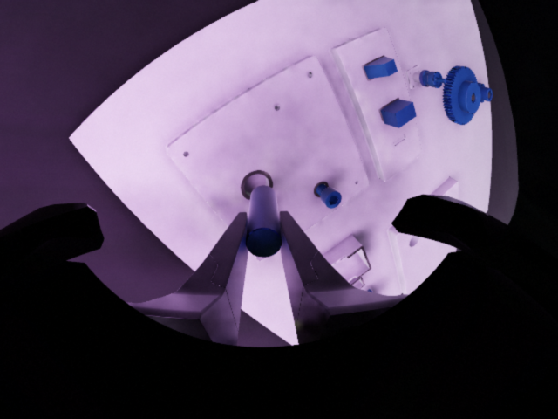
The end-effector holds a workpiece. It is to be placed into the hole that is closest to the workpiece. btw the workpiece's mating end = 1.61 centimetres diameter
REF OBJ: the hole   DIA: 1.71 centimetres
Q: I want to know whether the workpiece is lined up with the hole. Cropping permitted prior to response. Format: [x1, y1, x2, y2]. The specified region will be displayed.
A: [220, 150, 330, 260]
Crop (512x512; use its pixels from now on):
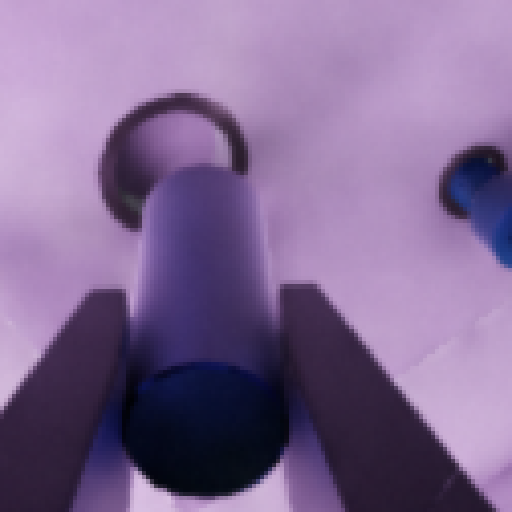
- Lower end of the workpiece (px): (204, 218)
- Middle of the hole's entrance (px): (173, 168)
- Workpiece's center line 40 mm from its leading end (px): (206, 382)
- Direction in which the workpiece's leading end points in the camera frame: [-0.06, -0.46, 0.89]
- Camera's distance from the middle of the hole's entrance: 16.6 cm
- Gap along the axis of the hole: 14.1 mm
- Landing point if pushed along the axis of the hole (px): (177, 177)
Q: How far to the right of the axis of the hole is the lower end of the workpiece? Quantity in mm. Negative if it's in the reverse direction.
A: 0.5
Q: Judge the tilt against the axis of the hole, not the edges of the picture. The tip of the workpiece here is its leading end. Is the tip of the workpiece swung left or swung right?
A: It's swung right.
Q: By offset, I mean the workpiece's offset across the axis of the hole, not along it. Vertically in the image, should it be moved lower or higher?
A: Higher
